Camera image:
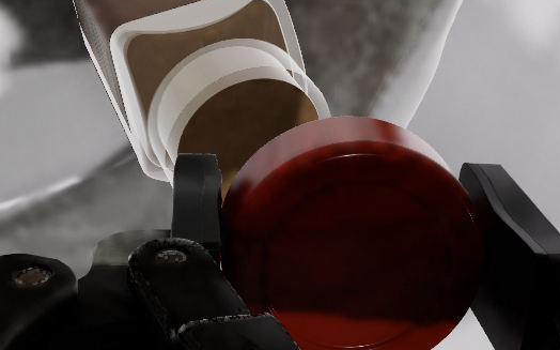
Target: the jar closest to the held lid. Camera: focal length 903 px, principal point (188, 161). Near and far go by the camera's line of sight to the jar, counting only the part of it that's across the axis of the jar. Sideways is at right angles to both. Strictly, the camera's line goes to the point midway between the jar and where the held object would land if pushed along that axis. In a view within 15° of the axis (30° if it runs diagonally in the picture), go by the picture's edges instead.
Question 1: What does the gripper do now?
Swing the held lid's back end 6.4° to the right and 19.1° further from the camera, pivoting on its leading end. Shift the held lid 4.9 mm to the left and 1.1 mm further from the camera. Then slide it straight on.
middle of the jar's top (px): (250, 146)
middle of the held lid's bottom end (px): (340, 231)
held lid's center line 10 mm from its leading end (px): (349, 255)
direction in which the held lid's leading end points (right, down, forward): [-0.01, -0.34, 0.94]
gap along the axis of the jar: 37.8 mm
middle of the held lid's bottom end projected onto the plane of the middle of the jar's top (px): (267, 130)
